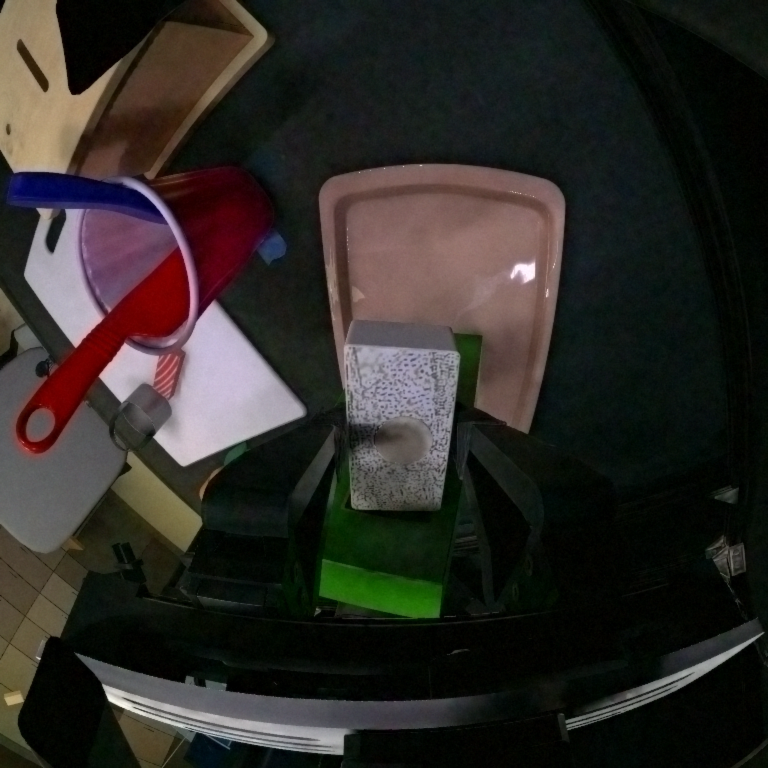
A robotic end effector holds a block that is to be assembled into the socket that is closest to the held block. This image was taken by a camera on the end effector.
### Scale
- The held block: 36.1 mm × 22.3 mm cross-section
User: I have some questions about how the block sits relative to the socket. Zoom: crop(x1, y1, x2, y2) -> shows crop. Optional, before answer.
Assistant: crop(250, 280, 520, 550)
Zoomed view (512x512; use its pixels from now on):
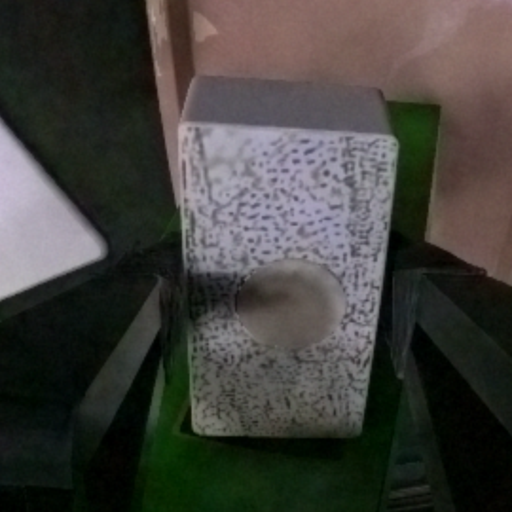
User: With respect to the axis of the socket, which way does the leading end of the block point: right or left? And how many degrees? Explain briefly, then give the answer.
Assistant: Leading end at [277, 402]
50 mm back along its center line: [284, 212]
If it were straight, that would be at [260, 232]
The difference has a component of 26.8 px right
At about 5.51 px/mm, that's 26.8 / 5.51 = 4.9 mm
Its back end leans asin(4.9 / 50) = 6° that way, so its leading end points left
Final answer: Left, 6 degrees
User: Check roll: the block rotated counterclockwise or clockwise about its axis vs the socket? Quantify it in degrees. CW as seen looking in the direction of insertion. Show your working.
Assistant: Across its leading end, its midline runs from [197, 400] to [356, 403]
Matched to the socket, that would run from [201, 387] to [356, 417]
So it's rolled about 14° counterclockwise
Final answer: Counterclockwise, 14 degrees
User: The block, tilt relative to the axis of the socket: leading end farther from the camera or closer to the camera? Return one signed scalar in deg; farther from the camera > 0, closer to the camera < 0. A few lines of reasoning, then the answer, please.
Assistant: Leading end at [277, 402]
50 mm back along its center line: [284, 212]
If it were straight, that would be at [260, 232]
The difference has a component of 19.7 px farther from the camera
At about 3.47 px/mm, that's 19.7 / 3.47 = 5.7 mm
Its back end leans asin(5.7 / 50) = 7° that way, so its leading end points closer to the camera
Final answer: -7
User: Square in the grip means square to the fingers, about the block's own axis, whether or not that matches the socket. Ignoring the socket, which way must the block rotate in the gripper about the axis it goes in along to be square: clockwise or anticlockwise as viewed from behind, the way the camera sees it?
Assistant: anticlockwise
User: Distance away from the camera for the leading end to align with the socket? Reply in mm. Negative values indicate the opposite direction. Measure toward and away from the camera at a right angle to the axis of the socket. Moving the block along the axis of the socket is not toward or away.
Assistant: 0.7
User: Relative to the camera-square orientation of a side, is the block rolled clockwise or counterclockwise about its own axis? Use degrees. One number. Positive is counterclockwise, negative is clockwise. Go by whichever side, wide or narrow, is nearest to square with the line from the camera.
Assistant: 1
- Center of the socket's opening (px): [270, 408]
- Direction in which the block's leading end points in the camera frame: [-0.01, 0.86, 0.50]
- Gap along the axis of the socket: 2.9 mm
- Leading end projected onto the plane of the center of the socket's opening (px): [277, 410]
